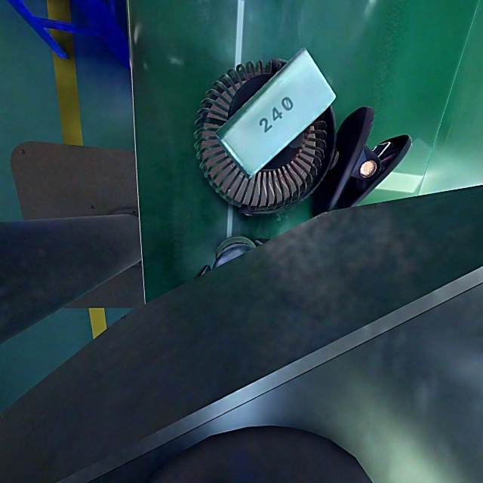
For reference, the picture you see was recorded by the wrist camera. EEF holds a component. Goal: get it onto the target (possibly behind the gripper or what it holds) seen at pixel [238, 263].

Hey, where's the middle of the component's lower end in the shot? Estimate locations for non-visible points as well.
x=240, y=269
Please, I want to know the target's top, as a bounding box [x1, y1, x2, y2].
[215, 241, 260, 283]
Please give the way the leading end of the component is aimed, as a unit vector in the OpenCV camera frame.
[-0.06, -0.13, 0.99]
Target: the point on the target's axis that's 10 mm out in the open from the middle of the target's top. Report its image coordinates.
x=239, y=265
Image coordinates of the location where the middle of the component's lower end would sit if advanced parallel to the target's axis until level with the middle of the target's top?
x=239, y=263
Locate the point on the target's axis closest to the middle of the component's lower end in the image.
x=239, y=268
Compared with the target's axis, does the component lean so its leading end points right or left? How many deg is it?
Right, 1°
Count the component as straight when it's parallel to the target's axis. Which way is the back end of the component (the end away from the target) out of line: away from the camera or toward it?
Toward it
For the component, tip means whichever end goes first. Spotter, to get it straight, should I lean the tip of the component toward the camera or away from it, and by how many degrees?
Toward the camera, 5°
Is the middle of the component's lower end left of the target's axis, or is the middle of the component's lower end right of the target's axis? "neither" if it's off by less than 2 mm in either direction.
neither
